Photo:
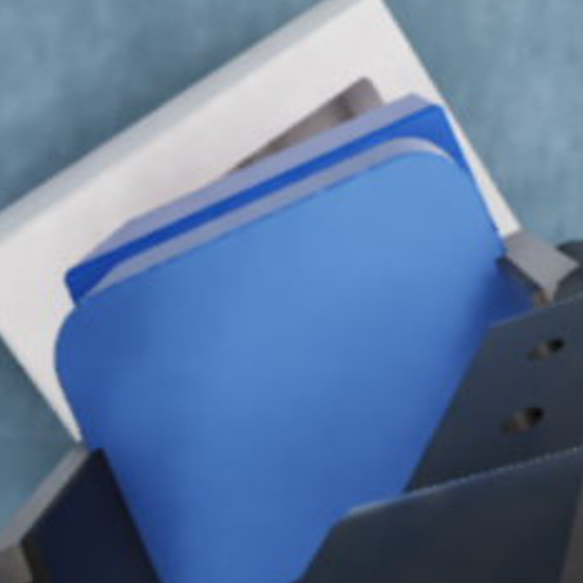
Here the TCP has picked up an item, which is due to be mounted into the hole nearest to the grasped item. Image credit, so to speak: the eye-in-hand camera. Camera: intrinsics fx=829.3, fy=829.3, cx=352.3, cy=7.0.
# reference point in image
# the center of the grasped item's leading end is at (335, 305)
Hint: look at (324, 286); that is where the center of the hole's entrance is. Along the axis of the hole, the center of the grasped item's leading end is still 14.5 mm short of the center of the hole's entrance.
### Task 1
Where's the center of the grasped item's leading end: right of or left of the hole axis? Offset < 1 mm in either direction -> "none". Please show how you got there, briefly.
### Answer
Leading end at (335, 305), hole at (324, 286)
Gap along the axis ≈ 14.5 mm
Pushed straight in, it lands at (317, 285)
Its miss has a component of 7.0 px left
Scale that way ≈ 4.51 px/mm
Offset = 7.0 / 4.51 = 1.6 mm
Final answer: Left
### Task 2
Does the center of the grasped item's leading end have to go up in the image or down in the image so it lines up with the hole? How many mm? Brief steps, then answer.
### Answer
Leading end at (335, 305), hole at (324, 286)
Gap along the axis ≈ 14.5 mm
Pushed straight in, it lands at (317, 285)
Its miss has a component of 1.7 px up in the image
Scale that way ≈ 4.71 px/mm
Offset = 1.7 / 4.71 = 0.4 mm
Final answer: 0.4 mm down
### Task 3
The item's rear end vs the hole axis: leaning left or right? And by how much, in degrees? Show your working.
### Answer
Leading end at (335, 305)
50 mm back along its center line: (337, 414)
If it were straight, that would be at (434, 413)
The difference has a component of 93.6 px left
At about 6.83 px/mm, that's 93.6 / 6.83 = 13.7 mm
Its rear end leans asin(13.7 / 50) = 16° that way, so its leading end points right
Final answer: 16 deg left
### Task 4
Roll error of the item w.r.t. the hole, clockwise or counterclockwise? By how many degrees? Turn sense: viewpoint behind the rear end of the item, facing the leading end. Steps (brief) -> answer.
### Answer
Across its leading end, its midline runs from (186, 374) to (482, 237)
Matched to the hole, that would run from (198, 398) to (470, 215)
So it's rolled about 9° clockwise
Final answer: 9 deg clockwise
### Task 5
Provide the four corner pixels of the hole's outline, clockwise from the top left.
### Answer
(103, 256), (366, 73), (513, 311), (279, 510)
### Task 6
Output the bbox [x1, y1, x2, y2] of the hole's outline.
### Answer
[103, 73, 513, 510]
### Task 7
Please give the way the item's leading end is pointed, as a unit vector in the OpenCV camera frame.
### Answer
[-0.02, 0.06, 1.00]
